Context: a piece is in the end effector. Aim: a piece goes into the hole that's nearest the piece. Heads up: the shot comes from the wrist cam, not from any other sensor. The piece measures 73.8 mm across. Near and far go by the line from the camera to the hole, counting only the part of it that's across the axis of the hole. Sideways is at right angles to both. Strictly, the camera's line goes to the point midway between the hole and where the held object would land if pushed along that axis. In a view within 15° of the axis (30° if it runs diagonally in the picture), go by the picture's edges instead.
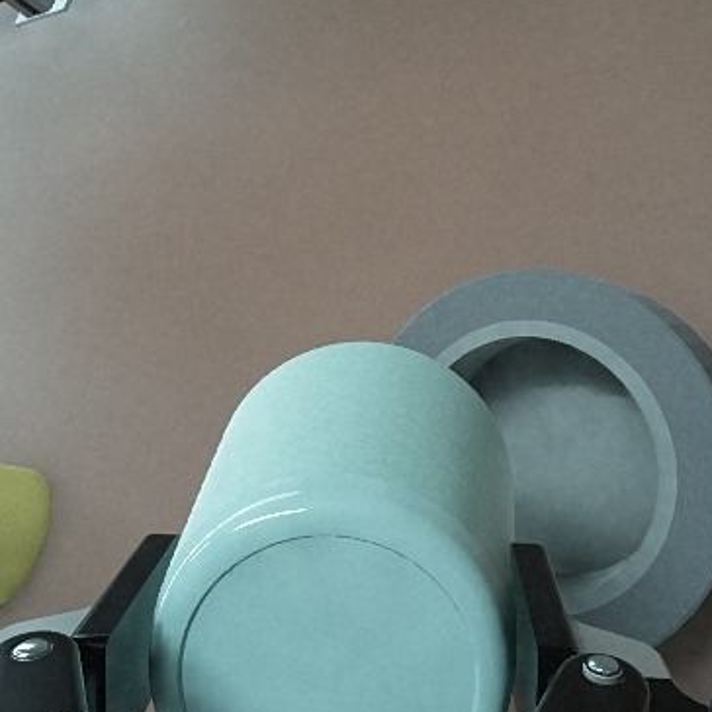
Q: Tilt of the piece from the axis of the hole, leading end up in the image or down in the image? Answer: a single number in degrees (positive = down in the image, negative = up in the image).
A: -19
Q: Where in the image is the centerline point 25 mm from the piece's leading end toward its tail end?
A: (355,530)
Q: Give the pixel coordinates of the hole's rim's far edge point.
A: (419,503)
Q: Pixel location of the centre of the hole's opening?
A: (526,465)
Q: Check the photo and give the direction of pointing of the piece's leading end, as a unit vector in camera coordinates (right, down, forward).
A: [0.02, -0.09, 1.00]
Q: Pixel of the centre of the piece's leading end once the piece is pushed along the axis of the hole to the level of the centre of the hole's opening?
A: (449,460)
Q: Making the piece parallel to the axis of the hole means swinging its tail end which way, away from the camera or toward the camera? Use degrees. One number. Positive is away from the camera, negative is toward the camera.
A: 20
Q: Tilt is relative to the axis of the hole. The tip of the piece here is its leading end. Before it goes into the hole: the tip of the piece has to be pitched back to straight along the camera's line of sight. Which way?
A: Toward the lens
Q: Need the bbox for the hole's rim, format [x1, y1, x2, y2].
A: [411, 336, 658, 598]
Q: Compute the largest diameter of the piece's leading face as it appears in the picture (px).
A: 298 px
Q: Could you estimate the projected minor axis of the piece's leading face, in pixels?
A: 287 px
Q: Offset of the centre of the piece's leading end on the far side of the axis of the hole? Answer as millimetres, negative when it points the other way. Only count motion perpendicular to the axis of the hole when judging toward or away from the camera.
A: 23.0
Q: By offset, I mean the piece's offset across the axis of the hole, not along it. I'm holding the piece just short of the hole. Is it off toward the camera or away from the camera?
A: It's off away from the camera.
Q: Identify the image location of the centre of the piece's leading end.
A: (363,488)
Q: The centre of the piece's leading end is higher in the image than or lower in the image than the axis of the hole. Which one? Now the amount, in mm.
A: Higher, 8.8 mm
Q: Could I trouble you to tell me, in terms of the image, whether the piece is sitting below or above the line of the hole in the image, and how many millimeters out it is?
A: Above, 8.8 mm
